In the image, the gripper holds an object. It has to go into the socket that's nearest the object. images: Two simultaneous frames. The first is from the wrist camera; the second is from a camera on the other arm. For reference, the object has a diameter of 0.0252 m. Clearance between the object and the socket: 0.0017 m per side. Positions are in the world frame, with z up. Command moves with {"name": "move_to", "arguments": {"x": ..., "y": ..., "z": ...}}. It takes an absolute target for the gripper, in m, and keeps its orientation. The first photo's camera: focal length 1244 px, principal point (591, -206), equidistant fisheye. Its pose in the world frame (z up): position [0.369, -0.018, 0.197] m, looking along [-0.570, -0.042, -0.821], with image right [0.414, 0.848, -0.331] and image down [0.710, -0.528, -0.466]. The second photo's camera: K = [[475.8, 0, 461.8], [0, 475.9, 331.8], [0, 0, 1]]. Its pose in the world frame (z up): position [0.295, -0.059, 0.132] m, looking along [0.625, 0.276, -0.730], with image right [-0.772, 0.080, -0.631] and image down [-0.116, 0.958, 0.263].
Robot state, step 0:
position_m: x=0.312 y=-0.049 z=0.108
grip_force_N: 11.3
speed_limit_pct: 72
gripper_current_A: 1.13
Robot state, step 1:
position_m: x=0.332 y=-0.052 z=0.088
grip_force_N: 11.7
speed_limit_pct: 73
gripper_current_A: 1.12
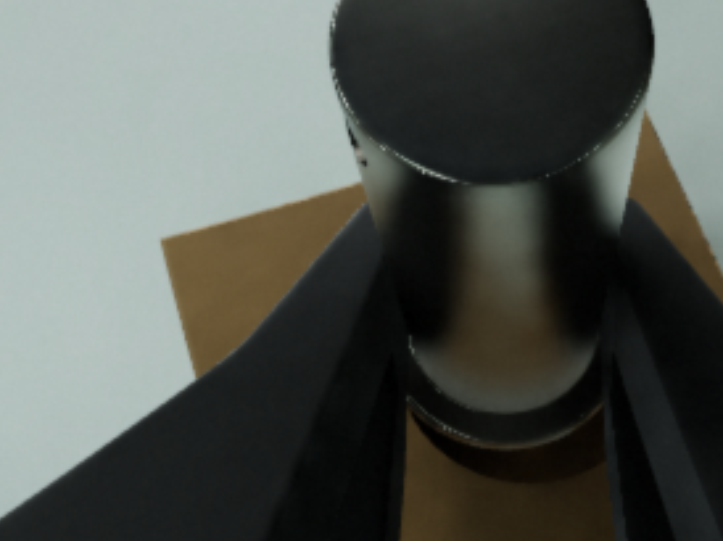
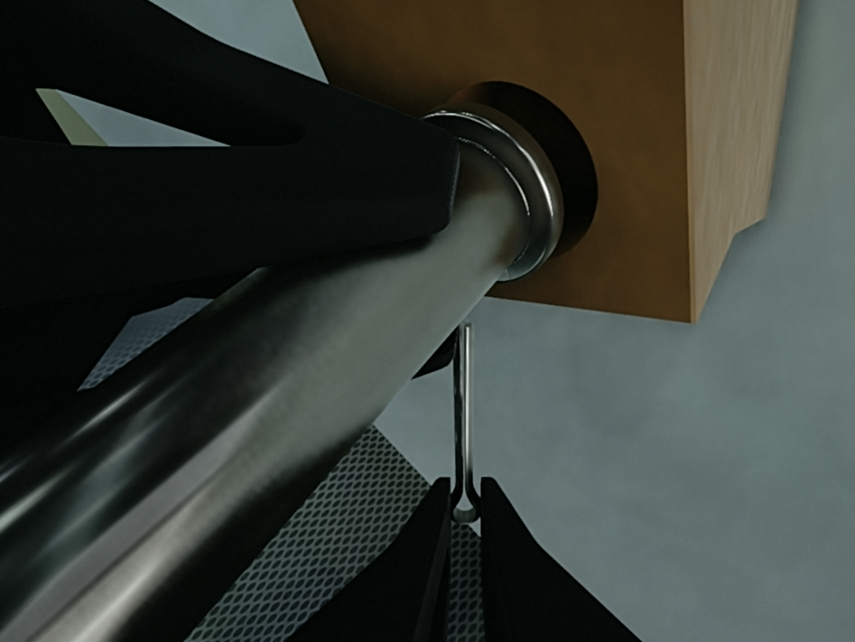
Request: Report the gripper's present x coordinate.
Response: 0.332
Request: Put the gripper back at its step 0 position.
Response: {"name": "move_to", "arguments": {"x": 0.312, "y": -0.049, "z": 0.108}}
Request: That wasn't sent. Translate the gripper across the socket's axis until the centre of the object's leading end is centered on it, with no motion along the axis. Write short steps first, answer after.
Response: Now at x=0.332 y=-0.052 z=0.088
Move by x=0.001 y=0.002 z=-0.001
x: 0.332 + 0.001 = 0.333
y: -0.052 + 0.002 = -0.050
z: 0.088 - 0.001 = 0.087
Answer: {"name": "move_to", "arguments": {"x": 0.333, "y": -0.050, "z": 0.087}}
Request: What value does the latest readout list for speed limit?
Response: 73%
